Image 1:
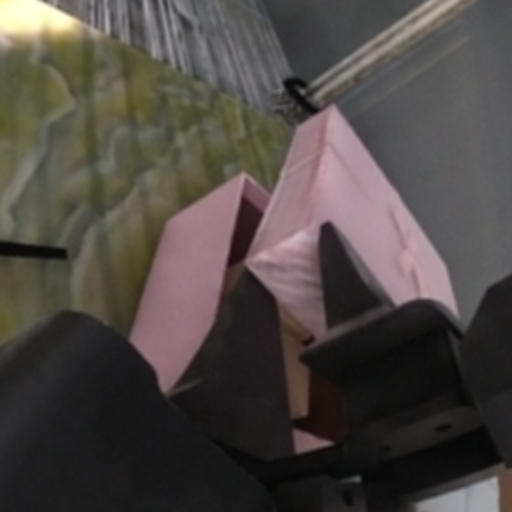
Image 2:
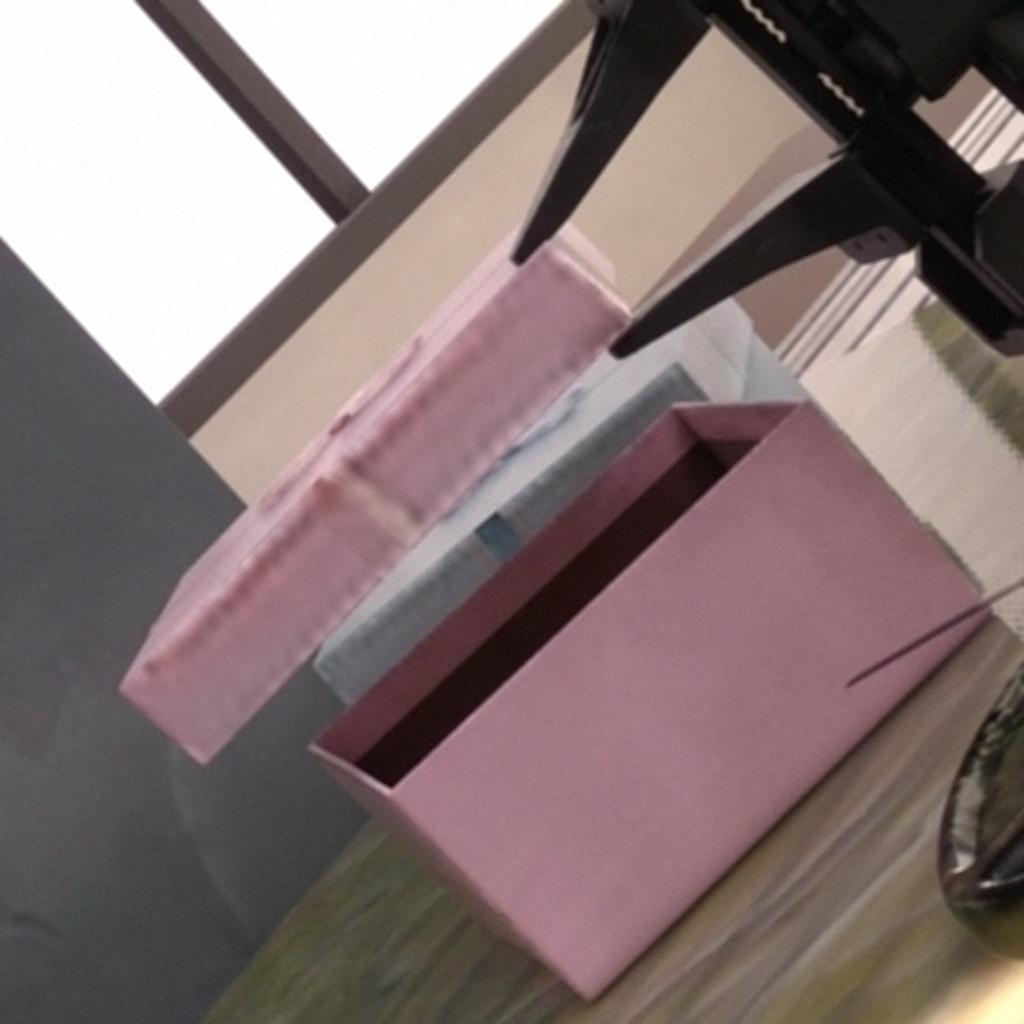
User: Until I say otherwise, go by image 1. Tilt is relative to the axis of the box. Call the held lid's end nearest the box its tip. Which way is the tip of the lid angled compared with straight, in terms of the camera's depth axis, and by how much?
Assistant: Toward the camera, 5°
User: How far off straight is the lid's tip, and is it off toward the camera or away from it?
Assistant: 5°, toward the camera
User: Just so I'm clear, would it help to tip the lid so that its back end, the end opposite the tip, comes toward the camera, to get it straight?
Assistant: Yes
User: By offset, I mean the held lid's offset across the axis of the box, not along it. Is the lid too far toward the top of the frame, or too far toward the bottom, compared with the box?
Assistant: Too far toward the top
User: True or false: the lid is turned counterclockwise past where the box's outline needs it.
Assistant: False
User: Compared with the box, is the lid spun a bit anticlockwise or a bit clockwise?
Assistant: clockwise
